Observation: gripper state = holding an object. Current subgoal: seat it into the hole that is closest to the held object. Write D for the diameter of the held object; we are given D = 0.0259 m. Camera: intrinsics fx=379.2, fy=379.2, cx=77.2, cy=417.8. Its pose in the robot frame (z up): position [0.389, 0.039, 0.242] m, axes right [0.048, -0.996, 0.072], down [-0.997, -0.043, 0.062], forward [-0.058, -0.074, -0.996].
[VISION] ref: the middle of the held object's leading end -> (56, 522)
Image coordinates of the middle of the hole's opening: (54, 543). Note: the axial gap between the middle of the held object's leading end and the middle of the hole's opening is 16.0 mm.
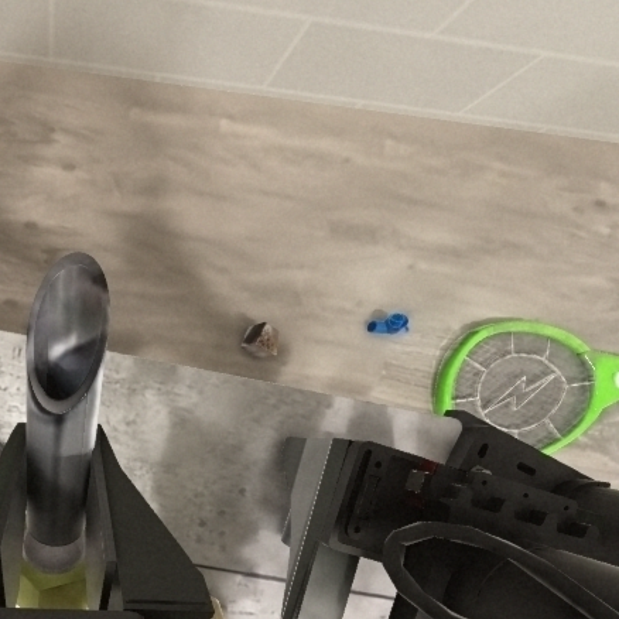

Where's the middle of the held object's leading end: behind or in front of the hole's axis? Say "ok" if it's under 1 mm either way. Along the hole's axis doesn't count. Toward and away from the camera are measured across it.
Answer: ok
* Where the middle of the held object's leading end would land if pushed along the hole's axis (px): (54, 543)
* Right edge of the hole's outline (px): (83, 545)

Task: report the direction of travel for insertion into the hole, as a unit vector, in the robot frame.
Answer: [-0.83, 0.00, -0.56]
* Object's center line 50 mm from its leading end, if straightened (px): (62, 437)
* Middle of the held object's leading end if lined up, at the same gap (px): (55, 522)

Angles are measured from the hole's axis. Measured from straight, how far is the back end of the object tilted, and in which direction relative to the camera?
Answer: 4°, away from the camera

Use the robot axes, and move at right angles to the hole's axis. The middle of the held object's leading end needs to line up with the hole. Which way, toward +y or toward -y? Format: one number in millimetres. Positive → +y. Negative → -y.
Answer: 0
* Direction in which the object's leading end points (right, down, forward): [-0.07, 0.83, 0.55]
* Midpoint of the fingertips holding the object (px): (60, 448)

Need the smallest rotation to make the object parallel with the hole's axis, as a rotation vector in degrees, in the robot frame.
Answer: [0, -4, 0]
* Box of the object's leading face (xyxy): [26, 501, 84, 547]
